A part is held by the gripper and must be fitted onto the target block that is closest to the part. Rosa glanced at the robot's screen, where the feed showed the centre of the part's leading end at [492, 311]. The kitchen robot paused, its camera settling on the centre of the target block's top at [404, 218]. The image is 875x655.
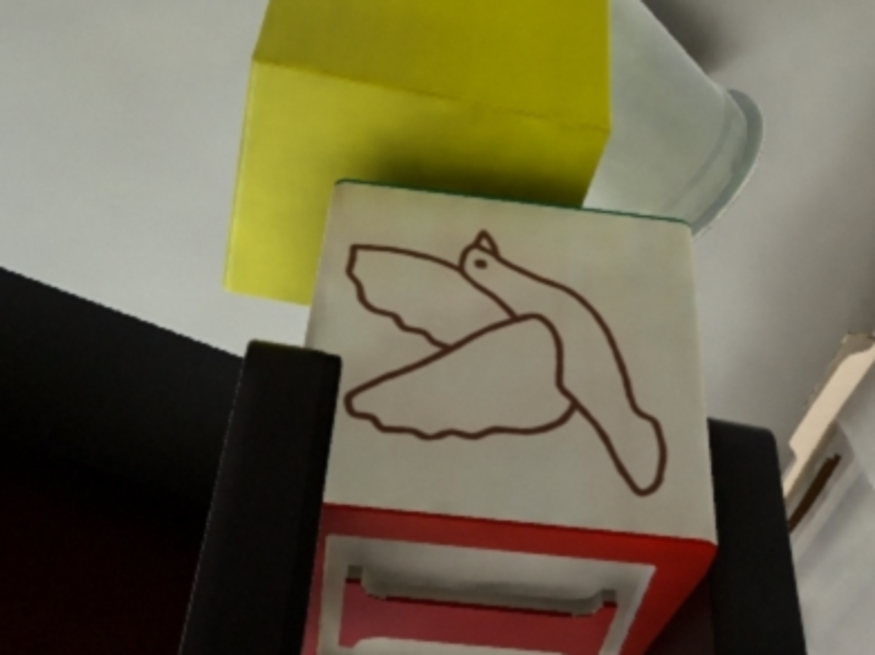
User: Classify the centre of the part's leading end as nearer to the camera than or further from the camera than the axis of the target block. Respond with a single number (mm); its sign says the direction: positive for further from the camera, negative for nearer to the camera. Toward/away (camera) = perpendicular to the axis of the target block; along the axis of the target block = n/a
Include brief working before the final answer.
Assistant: Leading end at [492, 311], target block at [404, 218]
Gap along the axis ≈ 2.5 mm
Pushed straight on, it lands at [494, 290]
Its miss has a component of 63.2 px further from the camera
Scale that way ≈ 7.49 px/mm
Offset = 63.2 / 7.49 = 8.4 mm
Final answer: +8.4
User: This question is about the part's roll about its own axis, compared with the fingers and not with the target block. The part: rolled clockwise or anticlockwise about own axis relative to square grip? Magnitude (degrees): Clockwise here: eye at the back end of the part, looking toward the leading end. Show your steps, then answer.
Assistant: Across its leading end, its midline runs from [326, 293] to [655, 330]
Square in the fingers, that would run from [328, 279] to [649, 342]
So it's rolled about 7° anticlockwise
Final answer: anticlockwise, 7°
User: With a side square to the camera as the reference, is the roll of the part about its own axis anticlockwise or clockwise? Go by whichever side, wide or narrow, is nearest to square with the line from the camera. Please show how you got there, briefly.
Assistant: Across its leading end, its midline runs from [326, 293] to [655, 330]
Square to the camera, that would run from [326, 302] to [657, 320]
So it's rolled about 5° clockwise
Final answer: clockwise
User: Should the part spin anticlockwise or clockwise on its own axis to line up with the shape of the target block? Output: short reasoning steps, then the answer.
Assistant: Across its leading end, its midline runs from [326, 293] to [655, 330]
Matched to the target block, that would run from [327, 283] to [651, 339]
So it's rolled about 5° anticlockwise
Final answer: clockwise
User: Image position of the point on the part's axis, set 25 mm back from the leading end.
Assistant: [477, 567]
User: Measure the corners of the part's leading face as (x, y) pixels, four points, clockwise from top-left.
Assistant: [333, 176], [693, 219], [623, 423], [319, 391]
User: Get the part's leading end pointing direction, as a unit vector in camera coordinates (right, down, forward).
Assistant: [0.02, -0.70, 0.72]
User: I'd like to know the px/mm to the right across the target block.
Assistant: 11.6
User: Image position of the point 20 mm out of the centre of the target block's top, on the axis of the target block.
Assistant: [378, 411]
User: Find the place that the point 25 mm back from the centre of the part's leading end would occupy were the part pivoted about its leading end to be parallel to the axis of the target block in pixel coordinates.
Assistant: [476, 567]
